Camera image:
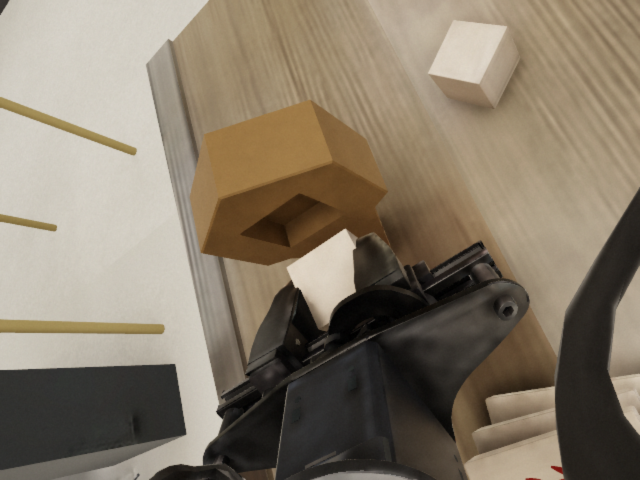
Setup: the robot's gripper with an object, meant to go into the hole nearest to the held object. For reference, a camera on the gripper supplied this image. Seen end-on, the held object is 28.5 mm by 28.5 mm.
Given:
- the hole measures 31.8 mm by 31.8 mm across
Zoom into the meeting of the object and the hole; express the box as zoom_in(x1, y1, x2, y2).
zoom_in(200, 140, 430, 370)
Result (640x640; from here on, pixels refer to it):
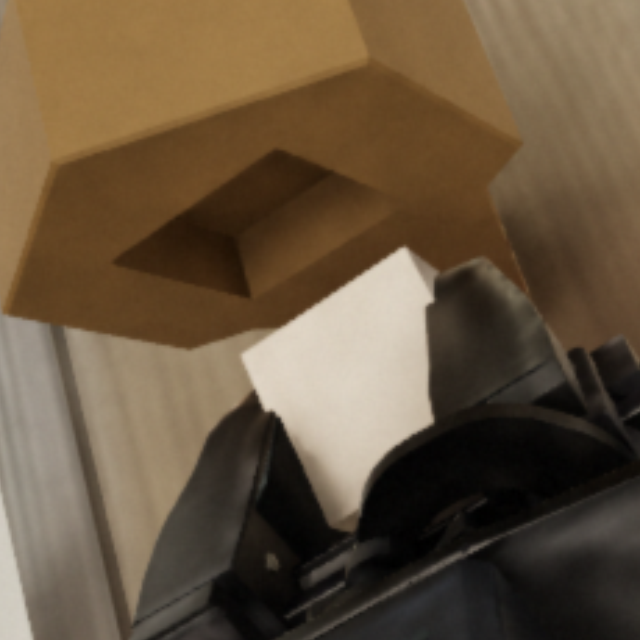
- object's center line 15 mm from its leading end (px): (405, 410)
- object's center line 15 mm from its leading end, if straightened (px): (393, 417)

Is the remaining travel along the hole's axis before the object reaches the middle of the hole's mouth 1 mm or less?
no
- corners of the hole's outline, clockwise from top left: (108, 263), (276, 147), (409, 202), (253, 299)

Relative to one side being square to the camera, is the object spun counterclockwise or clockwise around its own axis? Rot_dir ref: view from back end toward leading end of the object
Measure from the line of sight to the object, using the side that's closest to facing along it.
counterclockwise
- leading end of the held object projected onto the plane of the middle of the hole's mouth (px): (336, 246)
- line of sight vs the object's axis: 66°

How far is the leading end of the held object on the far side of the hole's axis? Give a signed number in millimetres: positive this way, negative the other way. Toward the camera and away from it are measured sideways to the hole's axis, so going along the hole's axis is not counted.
12.2

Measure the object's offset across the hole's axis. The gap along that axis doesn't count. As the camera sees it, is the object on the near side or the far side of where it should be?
the far side
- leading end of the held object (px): (362, 325)
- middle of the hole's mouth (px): (263, 232)
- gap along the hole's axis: 13.6 mm
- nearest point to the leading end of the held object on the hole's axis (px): (288, 315)

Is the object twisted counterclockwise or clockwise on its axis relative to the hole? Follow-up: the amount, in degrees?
clockwise, 11°

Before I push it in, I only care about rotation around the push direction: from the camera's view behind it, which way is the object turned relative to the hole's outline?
Clockwise
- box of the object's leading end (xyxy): [238, 244, 475, 393]

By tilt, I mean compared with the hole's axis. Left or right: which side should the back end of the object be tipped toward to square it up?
Left

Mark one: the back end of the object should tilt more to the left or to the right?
left
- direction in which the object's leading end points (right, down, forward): [-0.40, -0.80, 0.45]

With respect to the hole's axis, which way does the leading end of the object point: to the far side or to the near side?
far side

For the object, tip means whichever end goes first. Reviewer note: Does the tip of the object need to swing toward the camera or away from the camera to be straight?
The tip needs to swing 4° toward the camera.
